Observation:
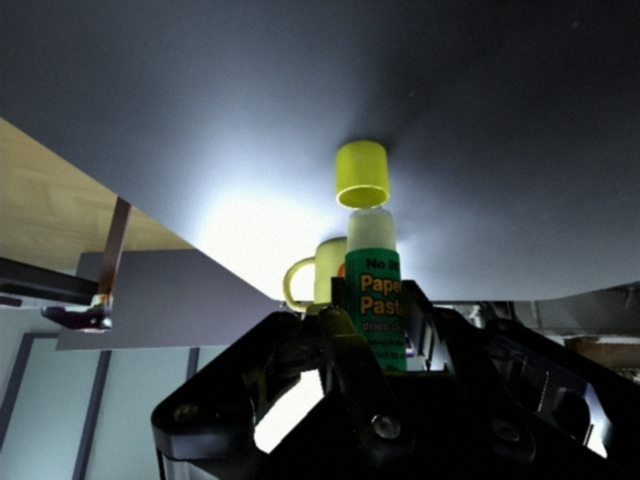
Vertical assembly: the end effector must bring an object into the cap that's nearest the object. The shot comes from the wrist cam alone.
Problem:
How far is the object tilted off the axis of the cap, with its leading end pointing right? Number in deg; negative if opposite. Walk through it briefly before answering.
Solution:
Leading end at (370, 216)
50 mm back along its center line: (373, 302)
If it were straight, that would be at (374, 303)
The difference has a component of 1.1 px left
At about 1.92 px/mm, that's 1.1 / 1.92 = 0.6 mm
Its back end leans asin(0.6 / 50) = 1° that way, so its leading end points right
=> 1

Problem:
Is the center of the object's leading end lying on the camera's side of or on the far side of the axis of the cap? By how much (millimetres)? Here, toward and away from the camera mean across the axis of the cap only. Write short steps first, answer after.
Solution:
Leading end at (370, 216), cap at (362, 198)
Gap along the axis ≈ 8.9 mm
Pushed straight in, it lands at (369, 202)
Its miss has a component of 4.8 px away from the camera
Scale that way ≈ 0.76 px/mm
Offset = 4.8 / 0.76 = 6.3 mm
=> Far side, 6.3 mm

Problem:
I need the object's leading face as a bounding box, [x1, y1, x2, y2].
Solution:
[349, 206, 392, 225]

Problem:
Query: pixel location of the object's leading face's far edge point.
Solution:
(370, 225)

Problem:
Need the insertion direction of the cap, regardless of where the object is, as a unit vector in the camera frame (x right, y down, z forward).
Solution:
[0.01, -0.95, 0.32]
